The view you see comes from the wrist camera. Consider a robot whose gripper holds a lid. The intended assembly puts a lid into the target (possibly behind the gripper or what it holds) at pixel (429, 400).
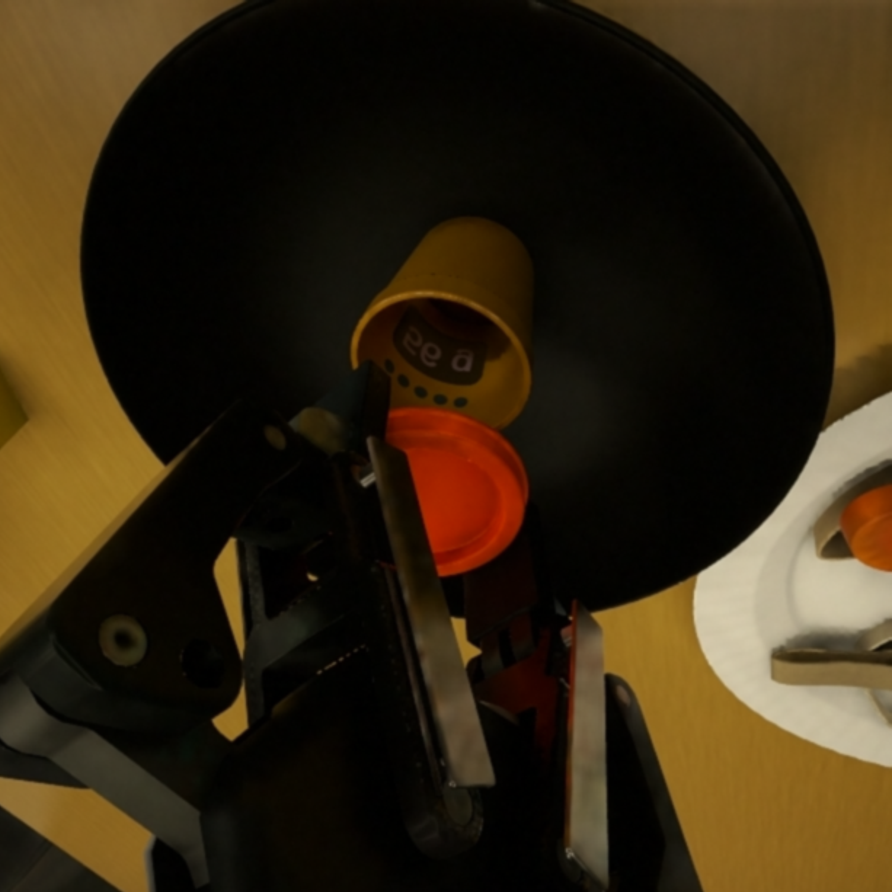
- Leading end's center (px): (421, 489)
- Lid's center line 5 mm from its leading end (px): (421, 504)
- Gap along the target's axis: 12.0 mm
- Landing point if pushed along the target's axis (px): (431, 457)

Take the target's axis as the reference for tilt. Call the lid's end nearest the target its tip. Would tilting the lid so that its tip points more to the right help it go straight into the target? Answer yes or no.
yes

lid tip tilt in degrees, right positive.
-11

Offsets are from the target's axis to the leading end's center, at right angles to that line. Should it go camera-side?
Yes.

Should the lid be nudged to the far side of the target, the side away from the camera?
No
